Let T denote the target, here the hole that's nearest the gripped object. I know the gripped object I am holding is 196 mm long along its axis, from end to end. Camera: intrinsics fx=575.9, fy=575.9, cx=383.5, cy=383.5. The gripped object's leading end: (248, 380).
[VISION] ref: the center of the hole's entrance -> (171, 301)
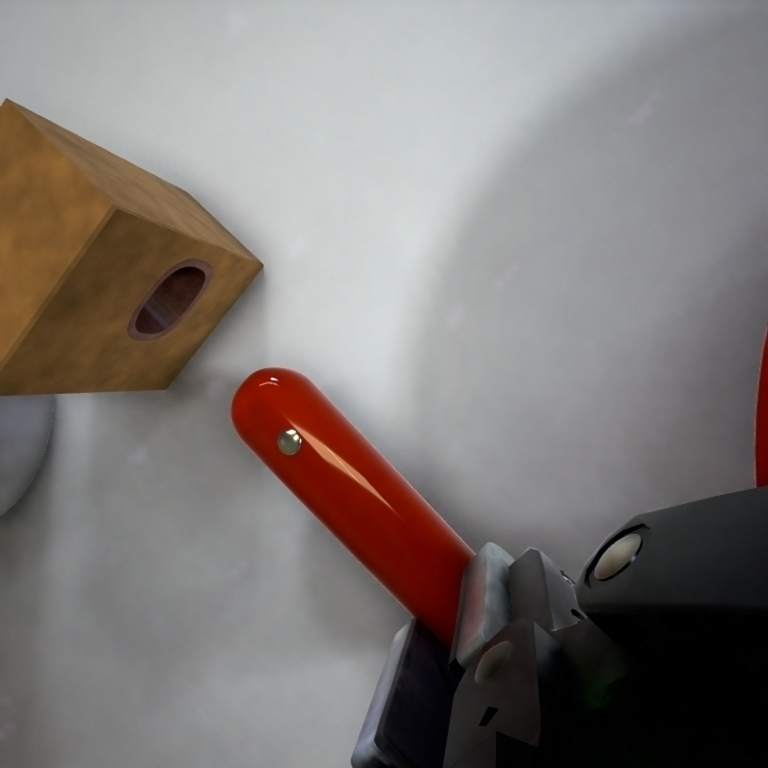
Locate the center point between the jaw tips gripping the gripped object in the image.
(484, 620)

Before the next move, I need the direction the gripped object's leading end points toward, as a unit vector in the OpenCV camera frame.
[-0.71, -0.68, 0.19]

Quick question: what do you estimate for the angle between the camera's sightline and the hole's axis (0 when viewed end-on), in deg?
60

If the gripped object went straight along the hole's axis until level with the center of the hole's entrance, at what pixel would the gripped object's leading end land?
(163, 294)

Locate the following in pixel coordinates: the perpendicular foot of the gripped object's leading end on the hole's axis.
(254, 384)

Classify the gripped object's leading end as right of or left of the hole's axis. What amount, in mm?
0.3 mm left

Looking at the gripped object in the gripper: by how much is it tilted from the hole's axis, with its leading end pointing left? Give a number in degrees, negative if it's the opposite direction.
-1

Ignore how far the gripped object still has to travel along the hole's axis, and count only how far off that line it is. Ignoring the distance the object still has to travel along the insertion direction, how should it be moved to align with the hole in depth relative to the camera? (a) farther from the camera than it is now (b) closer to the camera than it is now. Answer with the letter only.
a
